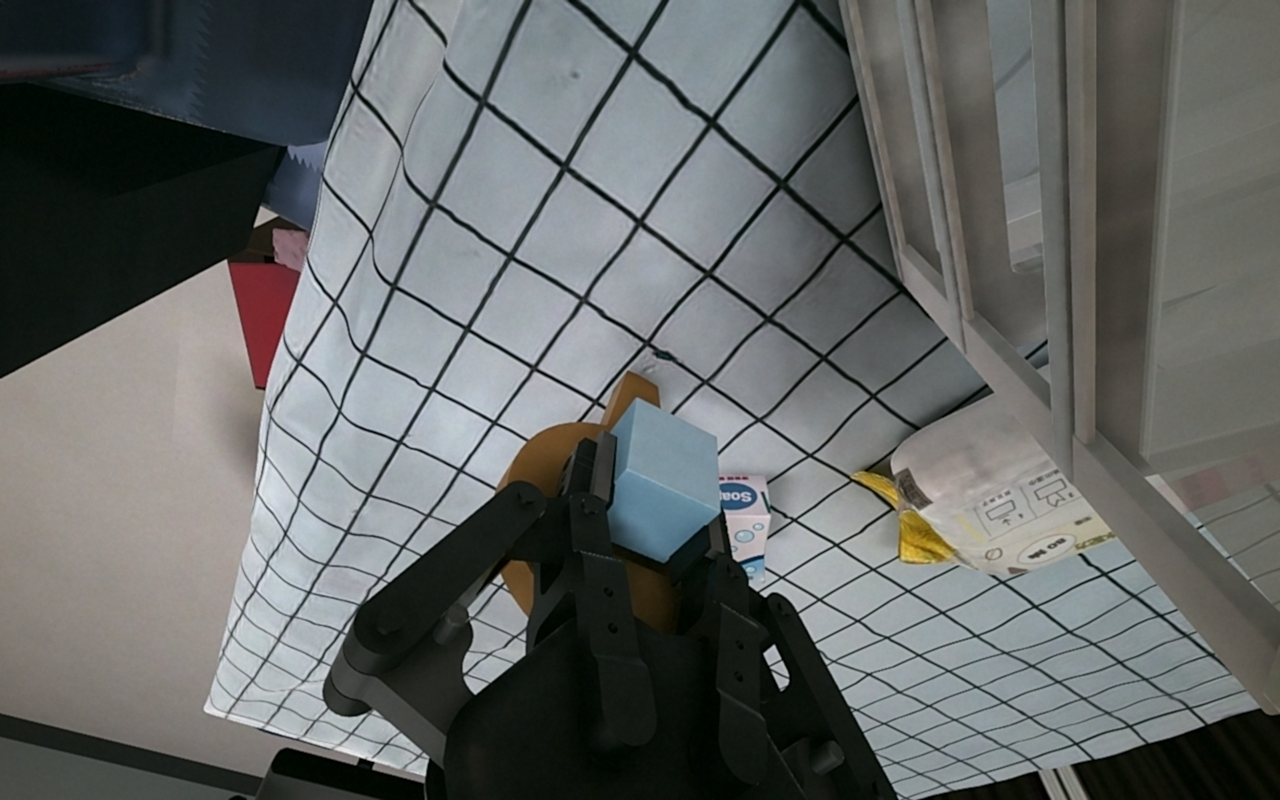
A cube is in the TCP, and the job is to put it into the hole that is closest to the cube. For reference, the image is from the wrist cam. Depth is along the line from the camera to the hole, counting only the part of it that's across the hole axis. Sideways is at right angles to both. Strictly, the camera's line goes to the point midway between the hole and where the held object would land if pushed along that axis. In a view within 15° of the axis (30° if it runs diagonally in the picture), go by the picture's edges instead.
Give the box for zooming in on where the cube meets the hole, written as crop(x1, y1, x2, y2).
crop(490, 400, 700, 610)
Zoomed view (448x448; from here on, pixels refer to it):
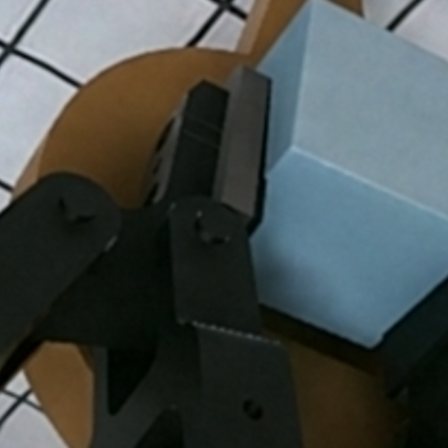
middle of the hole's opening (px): x=300, y=254
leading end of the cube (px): x=291, y=227
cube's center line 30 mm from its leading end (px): x=381, y=128
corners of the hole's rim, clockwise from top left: x=224, y=140, x=385, y=218, x=384, y=380, x=196, y=298
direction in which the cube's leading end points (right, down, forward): [-0.50, 0.65, 0.58]
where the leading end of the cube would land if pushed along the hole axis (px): x=282, y=238
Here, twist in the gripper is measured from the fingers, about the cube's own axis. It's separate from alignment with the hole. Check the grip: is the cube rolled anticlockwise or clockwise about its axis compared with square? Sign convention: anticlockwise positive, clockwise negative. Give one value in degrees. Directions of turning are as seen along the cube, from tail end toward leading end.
+1
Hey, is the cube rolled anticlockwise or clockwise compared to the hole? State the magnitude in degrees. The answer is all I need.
0°
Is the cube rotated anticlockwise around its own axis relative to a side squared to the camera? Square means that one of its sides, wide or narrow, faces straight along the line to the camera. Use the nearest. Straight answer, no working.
yes
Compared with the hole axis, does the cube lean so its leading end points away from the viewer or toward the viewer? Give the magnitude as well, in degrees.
away, 4°
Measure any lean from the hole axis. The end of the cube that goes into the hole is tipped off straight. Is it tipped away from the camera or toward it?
away
